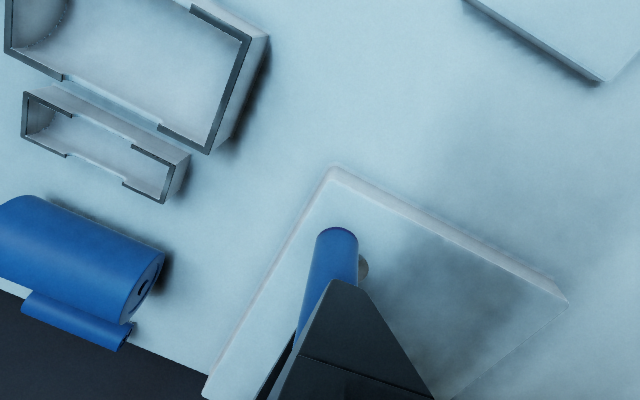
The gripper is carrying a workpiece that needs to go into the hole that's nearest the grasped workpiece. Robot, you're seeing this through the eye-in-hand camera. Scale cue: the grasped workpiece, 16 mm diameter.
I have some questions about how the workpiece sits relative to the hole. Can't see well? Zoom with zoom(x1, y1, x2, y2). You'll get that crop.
zoom(250, 140, 390, 280)
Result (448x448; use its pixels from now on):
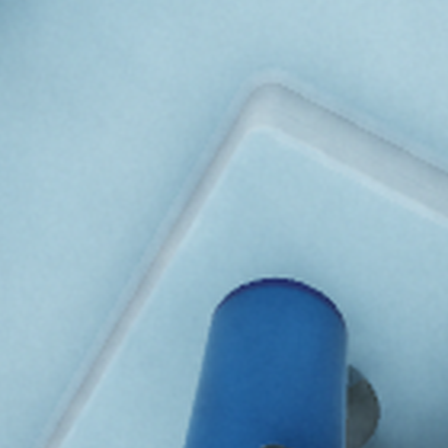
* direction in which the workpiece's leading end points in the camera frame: [0.11, -0.47, 0.87]
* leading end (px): [278, 333]
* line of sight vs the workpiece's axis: 35.8 degrees
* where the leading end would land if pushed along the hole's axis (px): [279, 328]

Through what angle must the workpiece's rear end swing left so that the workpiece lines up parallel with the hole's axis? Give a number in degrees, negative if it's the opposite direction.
-0.4
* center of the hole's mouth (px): [309, 411]
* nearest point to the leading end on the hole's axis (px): [309, 417]
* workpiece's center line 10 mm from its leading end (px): [272, 387]

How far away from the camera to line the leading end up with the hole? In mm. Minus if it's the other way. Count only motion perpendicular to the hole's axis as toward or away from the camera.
11.8

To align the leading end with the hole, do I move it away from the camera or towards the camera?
away
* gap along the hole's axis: 1.2 mm
